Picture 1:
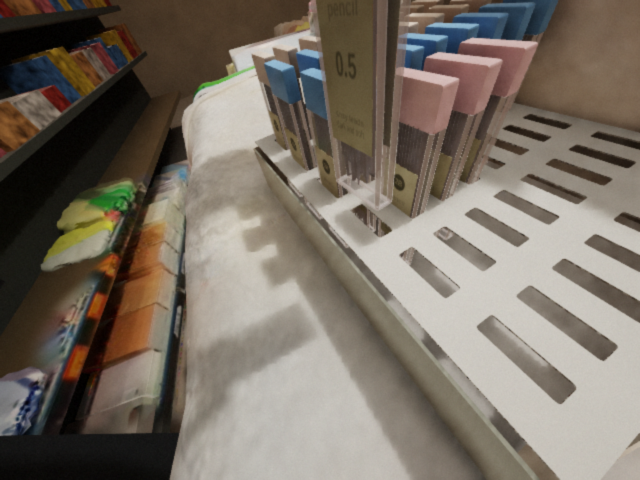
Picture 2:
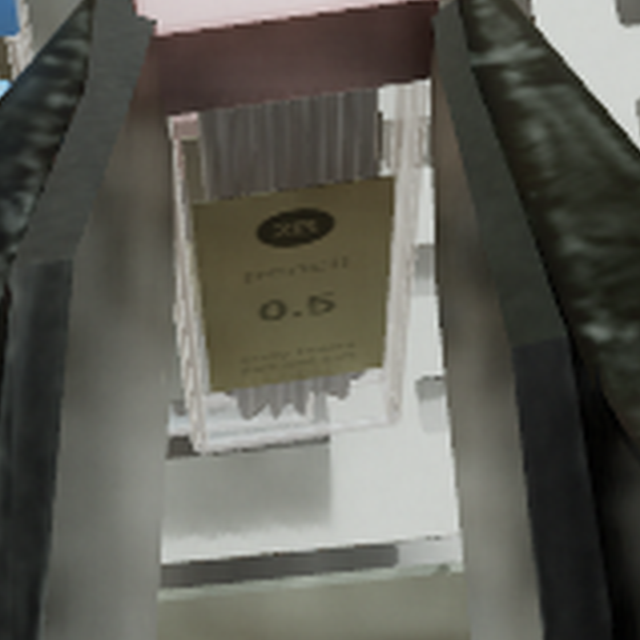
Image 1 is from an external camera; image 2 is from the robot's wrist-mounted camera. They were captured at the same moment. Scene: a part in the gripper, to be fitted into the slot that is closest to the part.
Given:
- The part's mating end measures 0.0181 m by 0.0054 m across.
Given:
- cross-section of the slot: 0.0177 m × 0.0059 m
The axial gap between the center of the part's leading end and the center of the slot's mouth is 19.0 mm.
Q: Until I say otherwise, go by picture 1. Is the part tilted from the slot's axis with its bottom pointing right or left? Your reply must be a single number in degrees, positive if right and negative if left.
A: 1

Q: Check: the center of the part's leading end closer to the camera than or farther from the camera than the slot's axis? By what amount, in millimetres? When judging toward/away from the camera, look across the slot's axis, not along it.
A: 7.7 mm closer

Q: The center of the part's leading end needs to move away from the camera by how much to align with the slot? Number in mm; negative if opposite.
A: 7.7

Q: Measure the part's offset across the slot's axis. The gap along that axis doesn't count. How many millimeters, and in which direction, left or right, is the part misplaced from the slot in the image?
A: 2.5 mm, left

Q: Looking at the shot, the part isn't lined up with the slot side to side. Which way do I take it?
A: Right

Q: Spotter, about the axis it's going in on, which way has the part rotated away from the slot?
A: Counterclockwise
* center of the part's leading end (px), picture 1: (361, 192)
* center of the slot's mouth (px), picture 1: (370, 219)
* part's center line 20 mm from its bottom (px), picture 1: (358, 116)
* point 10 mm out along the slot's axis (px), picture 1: (370, 198)
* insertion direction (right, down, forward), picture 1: [0.16, 0.63, 0.76]
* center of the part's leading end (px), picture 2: (294, 413)
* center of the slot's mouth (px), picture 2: (236, 423)
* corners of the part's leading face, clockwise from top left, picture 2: (186, 400), (391, 370), (402, 427), (194, 458)
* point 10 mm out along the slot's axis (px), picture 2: (234, 385)
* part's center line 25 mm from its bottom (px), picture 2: (291, 300)
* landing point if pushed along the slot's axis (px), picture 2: (292, 486)
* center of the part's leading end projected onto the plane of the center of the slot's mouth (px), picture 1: (362, 236)
